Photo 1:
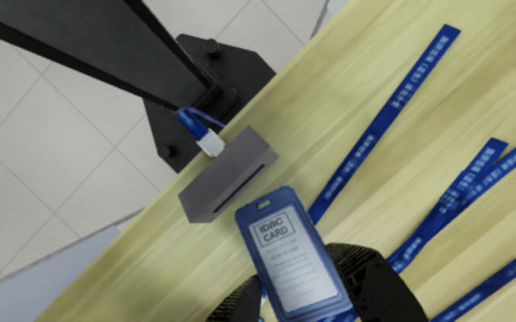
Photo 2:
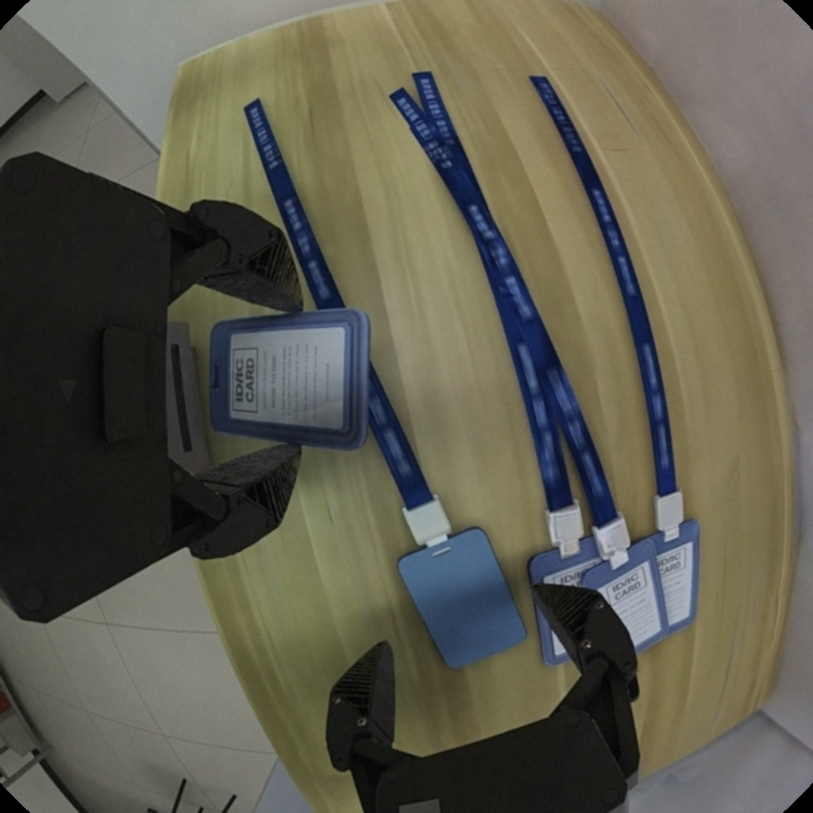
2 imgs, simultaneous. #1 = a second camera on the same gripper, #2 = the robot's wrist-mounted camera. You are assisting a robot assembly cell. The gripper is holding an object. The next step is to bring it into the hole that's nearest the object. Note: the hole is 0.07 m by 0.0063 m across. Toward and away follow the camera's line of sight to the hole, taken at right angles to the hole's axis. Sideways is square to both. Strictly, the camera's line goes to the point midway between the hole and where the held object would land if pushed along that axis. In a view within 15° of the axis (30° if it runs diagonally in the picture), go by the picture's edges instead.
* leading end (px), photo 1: (260, 197)
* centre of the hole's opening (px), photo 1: (238, 189)
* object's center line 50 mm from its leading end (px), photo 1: (283, 246)
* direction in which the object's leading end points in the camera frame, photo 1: [-0.44, -0.86, 0.26]
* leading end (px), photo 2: (211, 376)
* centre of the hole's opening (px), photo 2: (179, 396)
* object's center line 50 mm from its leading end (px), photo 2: (269, 377)
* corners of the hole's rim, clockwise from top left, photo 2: (170, 343), (178, 343), (192, 451), (184, 452)
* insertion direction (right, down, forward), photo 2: [-0.81, 0.20, 0.55]
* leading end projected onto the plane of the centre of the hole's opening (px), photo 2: (201, 382)
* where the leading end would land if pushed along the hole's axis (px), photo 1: (252, 186)
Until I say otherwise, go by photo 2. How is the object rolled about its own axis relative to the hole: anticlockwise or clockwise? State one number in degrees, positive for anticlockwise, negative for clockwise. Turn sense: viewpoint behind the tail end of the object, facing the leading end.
+1.0
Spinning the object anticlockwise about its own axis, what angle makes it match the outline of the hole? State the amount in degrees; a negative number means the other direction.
-1.0
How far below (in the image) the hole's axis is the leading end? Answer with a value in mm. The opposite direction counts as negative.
-0.1
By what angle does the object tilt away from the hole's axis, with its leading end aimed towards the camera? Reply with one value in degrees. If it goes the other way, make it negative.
+5.3
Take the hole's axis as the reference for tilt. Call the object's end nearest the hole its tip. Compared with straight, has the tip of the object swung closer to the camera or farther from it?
closer
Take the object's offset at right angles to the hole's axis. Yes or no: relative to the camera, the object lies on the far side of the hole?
Yes
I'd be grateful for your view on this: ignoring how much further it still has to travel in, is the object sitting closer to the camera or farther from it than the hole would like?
farther
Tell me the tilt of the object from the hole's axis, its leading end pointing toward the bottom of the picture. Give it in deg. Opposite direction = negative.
-19.7
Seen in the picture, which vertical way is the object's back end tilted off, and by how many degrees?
Down, 19.7°
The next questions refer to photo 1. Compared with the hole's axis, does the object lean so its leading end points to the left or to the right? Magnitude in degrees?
right, 11.3°
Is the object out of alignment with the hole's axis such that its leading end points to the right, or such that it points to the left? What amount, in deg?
right, 11.3°
